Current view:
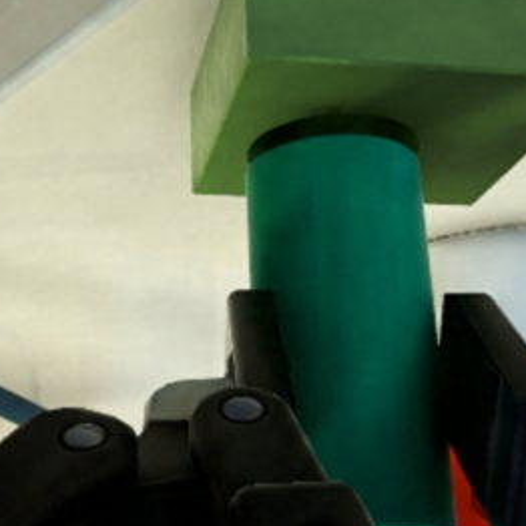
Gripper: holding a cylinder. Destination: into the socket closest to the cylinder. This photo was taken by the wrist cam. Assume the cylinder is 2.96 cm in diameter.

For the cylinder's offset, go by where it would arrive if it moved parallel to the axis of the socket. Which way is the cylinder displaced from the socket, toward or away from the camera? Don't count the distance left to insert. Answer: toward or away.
toward

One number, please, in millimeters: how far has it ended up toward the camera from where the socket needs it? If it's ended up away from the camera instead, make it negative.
+5 mm

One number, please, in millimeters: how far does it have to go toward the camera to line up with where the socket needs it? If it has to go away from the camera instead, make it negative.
-5 mm
